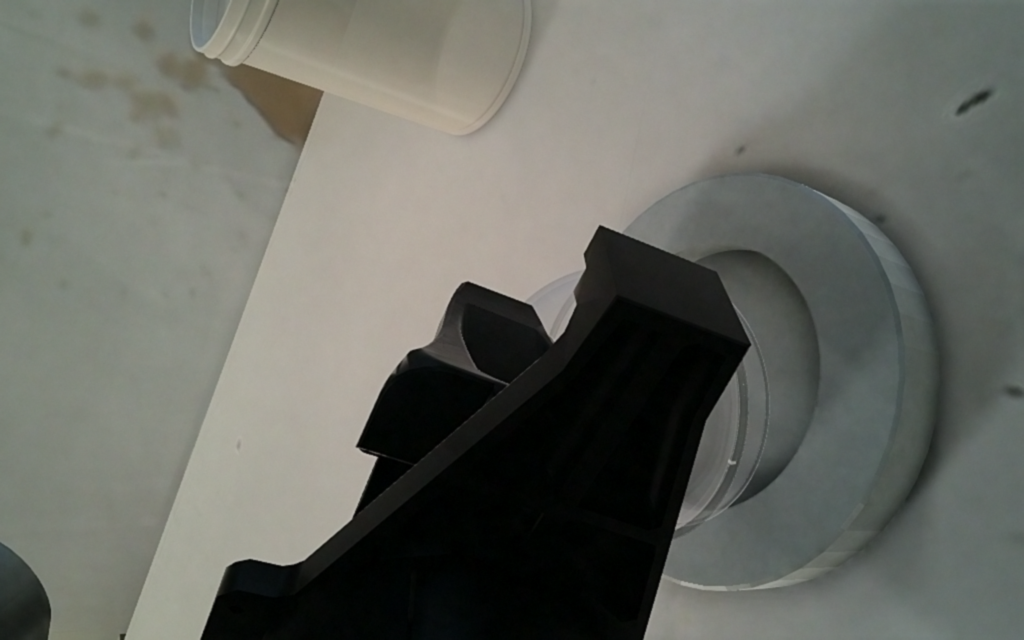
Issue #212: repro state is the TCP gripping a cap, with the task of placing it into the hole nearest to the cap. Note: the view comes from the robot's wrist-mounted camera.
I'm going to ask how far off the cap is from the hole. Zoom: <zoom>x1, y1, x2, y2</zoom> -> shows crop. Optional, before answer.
<zoom>424, 40, 1024, 640</zoom>
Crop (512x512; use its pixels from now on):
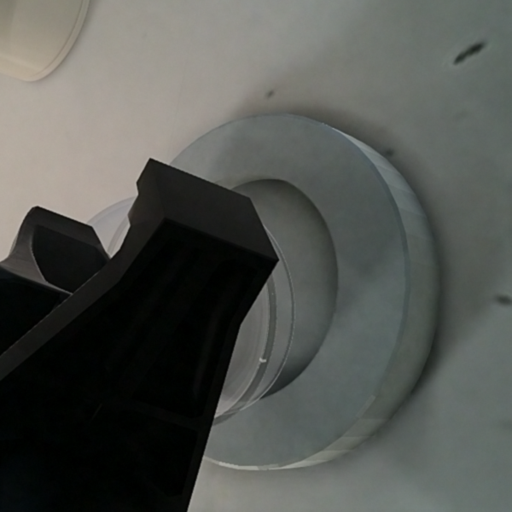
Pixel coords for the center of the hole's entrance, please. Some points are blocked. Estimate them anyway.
(232, 284)
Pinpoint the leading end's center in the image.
(203, 305)
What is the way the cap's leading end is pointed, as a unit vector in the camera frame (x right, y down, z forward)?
[0.80, 0.05, 0.60]
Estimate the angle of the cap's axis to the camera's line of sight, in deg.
42°
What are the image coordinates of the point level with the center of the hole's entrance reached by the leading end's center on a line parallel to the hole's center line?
(214, 307)
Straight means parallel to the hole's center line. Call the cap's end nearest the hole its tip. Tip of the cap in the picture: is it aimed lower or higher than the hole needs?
higher
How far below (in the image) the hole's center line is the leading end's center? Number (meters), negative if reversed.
0.0097
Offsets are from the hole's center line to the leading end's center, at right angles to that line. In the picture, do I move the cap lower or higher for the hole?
Move it higher in the picture.
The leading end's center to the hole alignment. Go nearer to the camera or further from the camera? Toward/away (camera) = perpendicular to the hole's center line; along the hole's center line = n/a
nearer
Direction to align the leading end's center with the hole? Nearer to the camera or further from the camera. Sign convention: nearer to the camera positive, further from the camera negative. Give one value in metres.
0.0071
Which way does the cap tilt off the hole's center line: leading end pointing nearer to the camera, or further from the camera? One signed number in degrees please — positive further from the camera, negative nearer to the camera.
1
